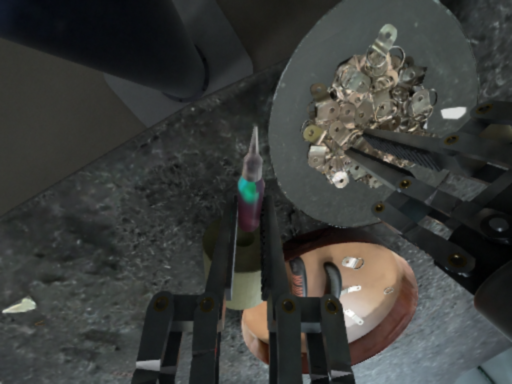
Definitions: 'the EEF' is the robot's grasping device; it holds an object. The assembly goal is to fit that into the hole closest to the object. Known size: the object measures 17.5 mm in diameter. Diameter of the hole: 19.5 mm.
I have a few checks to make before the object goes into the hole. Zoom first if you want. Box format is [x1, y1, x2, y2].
[160, 130, 310, 280]
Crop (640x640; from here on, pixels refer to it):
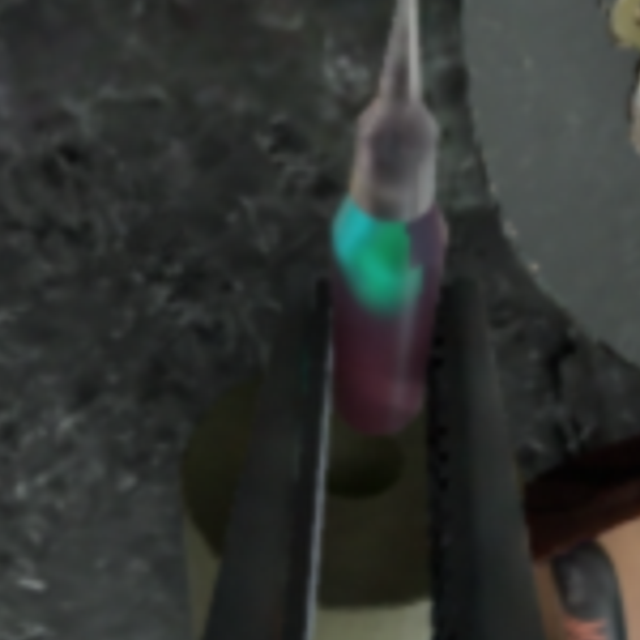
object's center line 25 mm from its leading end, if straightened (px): (385, 290)
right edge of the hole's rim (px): (404, 463)
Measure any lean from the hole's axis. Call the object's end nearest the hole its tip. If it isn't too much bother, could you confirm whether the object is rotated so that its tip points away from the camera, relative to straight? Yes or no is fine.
Yes
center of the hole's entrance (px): (354, 459)
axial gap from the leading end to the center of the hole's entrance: 14.5 mm
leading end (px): (376, 398)
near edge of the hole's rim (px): (351, 498)
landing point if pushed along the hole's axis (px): (371, 453)
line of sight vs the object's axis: 35°
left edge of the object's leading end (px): (330, 395)
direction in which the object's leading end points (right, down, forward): [-0.07, 0.70, 0.71]
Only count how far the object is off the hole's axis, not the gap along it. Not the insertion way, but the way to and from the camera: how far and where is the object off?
1.9 mm too far from the camera
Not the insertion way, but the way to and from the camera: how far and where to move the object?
1.9 mm closer to the camera
